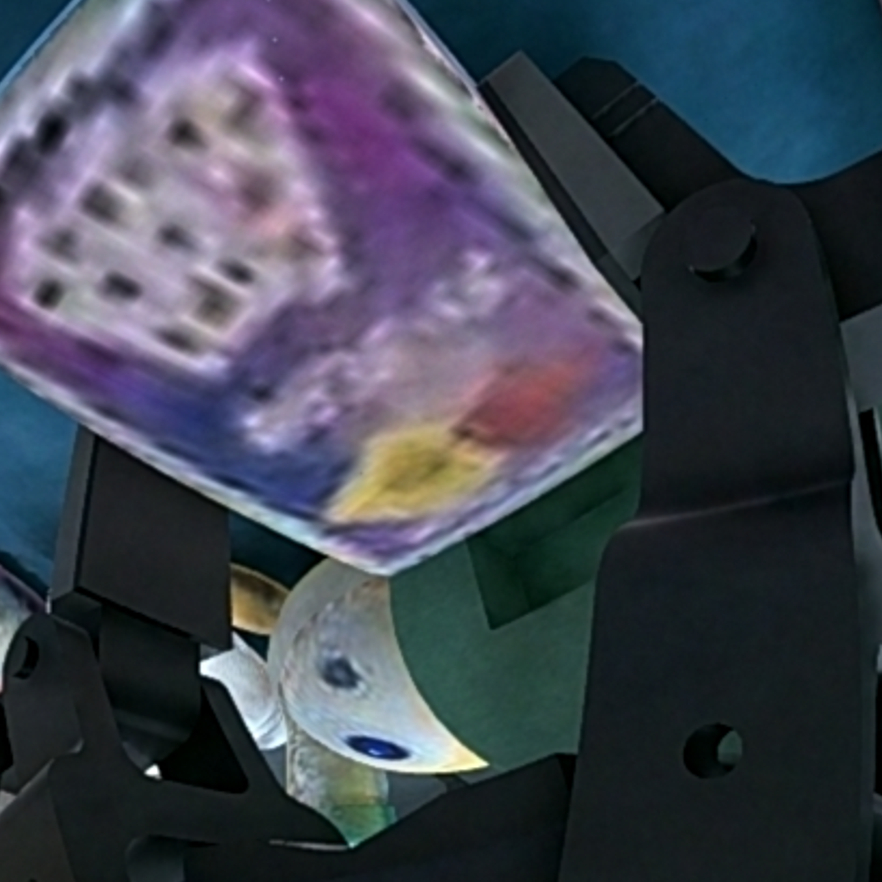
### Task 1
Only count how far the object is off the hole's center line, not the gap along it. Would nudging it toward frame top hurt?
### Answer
No

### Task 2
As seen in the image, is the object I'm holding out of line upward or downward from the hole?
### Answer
downward

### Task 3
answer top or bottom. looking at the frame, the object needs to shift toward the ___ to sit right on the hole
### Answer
top

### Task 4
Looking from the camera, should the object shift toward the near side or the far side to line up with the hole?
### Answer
Near side

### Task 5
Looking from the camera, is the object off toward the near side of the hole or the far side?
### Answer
Far side

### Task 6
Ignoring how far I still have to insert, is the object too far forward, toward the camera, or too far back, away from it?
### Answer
It's too far back.

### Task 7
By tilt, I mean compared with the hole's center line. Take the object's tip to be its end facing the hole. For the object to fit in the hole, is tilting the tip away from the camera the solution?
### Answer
No

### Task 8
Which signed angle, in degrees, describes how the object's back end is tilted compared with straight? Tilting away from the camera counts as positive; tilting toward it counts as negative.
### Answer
-2°

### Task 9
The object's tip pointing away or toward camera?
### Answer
away
